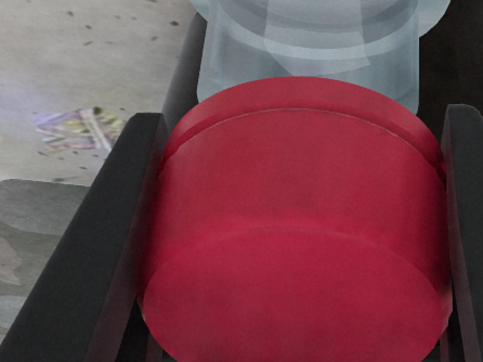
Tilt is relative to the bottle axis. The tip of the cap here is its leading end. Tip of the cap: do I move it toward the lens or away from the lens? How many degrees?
Toward the lens, 14°
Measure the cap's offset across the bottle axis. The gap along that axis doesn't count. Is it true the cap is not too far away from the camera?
No
